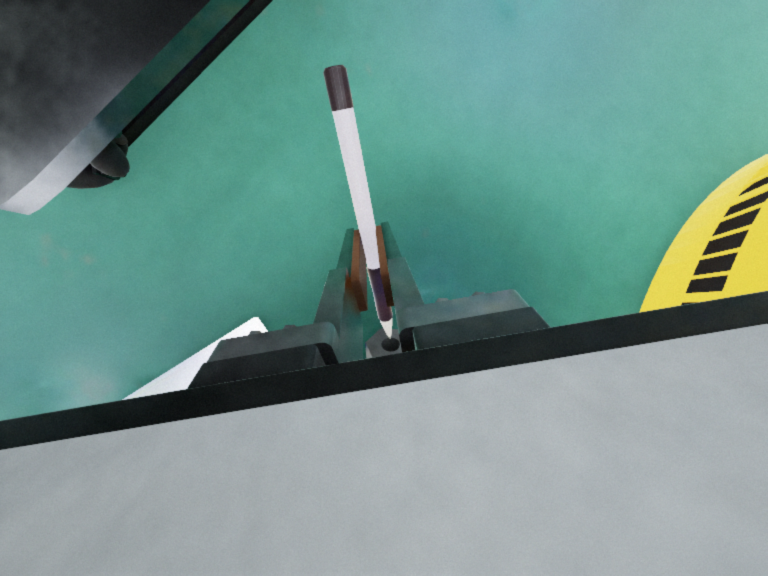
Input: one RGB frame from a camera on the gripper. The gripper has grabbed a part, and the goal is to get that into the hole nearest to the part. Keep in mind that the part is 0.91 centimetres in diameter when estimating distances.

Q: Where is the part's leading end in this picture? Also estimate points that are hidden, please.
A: [390, 338]
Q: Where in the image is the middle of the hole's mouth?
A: [390, 344]
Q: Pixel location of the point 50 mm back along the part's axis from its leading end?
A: [377, 277]
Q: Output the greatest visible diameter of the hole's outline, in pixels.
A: 19 px
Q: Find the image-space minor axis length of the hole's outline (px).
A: 14 px
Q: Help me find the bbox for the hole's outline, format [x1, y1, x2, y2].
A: [381, 337, 399, 351]
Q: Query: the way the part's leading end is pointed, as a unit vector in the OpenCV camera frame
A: [0.15, 0.79, 0.59]
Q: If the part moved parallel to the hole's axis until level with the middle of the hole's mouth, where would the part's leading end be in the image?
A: [390, 340]
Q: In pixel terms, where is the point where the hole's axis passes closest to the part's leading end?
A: [390, 343]
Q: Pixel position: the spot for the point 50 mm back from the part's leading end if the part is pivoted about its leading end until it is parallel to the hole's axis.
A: [389, 274]
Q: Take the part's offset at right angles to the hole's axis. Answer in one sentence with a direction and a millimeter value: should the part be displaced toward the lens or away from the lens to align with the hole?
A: It should be displaced 3.7 mm toward the lens.
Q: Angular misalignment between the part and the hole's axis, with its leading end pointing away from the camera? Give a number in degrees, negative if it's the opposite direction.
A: 2
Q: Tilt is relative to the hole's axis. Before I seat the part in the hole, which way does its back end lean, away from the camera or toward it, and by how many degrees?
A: Toward the camera, by 2 degrees.
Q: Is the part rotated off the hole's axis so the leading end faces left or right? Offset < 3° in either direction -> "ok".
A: Right
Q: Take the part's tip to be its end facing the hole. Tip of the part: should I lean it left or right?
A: Left.
